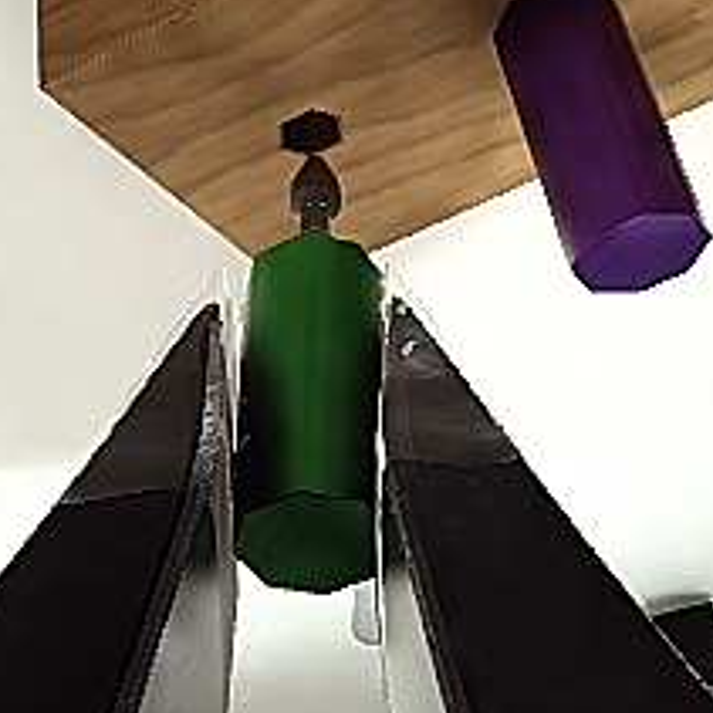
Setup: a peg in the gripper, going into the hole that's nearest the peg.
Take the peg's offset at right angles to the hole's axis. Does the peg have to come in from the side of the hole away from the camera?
No
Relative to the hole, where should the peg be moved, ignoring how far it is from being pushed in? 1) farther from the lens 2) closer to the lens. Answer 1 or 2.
1
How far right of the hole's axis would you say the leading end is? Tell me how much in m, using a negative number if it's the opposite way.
-0.0001
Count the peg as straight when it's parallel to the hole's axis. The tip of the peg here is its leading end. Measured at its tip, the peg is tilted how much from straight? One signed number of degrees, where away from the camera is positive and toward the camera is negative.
+14°
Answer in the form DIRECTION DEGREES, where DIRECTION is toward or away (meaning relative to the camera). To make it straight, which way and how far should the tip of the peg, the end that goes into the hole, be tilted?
toward 14
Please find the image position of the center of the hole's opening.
(311, 135)
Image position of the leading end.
(315, 160)
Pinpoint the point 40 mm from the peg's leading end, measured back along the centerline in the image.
(313, 522)
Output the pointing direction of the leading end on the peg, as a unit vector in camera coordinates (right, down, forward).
[0.01, -0.56, 0.83]
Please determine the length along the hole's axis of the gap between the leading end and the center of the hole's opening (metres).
0.0061 m
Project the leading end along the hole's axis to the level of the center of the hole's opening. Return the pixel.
(306, 109)
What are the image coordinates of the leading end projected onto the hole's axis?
(320, 185)
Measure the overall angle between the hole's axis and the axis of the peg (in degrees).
15°
